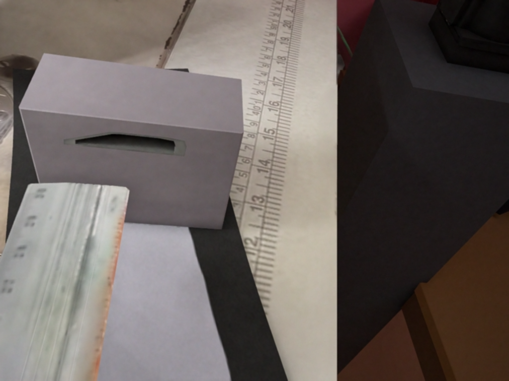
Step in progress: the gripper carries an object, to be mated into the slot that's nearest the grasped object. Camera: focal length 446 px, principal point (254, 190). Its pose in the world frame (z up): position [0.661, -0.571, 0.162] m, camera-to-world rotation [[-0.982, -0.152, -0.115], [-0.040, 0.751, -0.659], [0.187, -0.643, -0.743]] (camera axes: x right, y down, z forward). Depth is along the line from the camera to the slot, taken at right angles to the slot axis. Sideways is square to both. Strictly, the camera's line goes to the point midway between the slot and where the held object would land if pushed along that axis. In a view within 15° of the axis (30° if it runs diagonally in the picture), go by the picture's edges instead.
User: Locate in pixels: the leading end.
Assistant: (79, 185)

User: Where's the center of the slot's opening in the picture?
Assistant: (125, 141)

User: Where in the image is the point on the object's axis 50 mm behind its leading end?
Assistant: (35, 348)

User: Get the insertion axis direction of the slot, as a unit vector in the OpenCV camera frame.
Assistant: [-0.04, -0.76, 0.65]

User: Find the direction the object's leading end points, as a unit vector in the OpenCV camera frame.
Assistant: [-0.05, -0.76, 0.65]

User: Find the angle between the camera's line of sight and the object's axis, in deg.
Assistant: 51°

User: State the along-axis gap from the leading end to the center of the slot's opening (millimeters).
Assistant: 24 mm

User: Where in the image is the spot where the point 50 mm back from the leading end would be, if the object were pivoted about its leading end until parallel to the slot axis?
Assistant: (34, 349)

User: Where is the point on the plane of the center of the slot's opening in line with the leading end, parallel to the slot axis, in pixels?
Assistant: (94, 132)

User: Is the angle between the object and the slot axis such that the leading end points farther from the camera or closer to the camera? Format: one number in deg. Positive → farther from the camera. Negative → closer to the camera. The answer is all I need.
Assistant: 1

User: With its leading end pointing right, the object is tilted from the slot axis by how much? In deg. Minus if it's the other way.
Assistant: 0

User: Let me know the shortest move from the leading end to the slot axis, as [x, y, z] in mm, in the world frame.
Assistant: [-10.0, -0.9, -3.1]

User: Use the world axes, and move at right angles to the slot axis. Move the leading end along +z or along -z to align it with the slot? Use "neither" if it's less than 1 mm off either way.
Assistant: -z

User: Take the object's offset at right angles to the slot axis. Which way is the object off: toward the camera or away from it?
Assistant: Toward the camera, 1 mm.

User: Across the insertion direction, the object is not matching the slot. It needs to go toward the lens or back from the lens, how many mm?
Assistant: Back from the lens, 1 mm.

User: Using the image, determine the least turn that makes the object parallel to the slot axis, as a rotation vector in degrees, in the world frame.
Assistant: [-1, 0, 0]

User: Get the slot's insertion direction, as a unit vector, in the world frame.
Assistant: [0.09, -1.00, 0.00]
